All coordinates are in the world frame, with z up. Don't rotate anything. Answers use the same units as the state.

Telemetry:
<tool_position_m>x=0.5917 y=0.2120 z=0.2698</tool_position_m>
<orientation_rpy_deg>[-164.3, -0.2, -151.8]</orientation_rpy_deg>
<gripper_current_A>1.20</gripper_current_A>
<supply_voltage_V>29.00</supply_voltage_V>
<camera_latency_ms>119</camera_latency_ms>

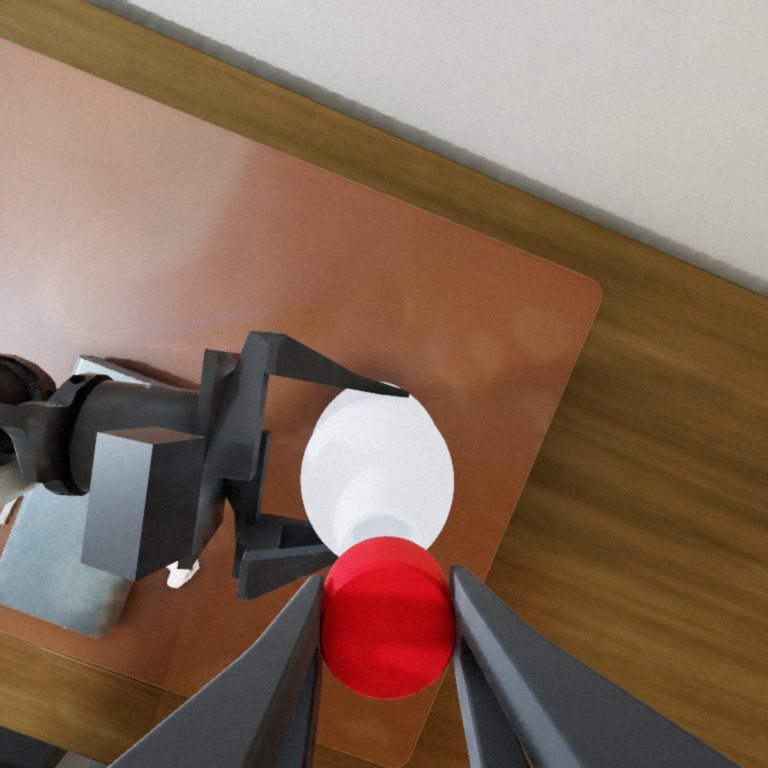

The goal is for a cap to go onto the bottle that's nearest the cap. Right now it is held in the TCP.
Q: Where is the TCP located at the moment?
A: x=0.5917 y=0.2120 z=0.2698
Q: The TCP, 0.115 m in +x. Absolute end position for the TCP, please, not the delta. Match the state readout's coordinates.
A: x=0.7067 y=0.2120 z=0.2698
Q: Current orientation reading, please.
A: [-164.3, -0.2, -151.8]
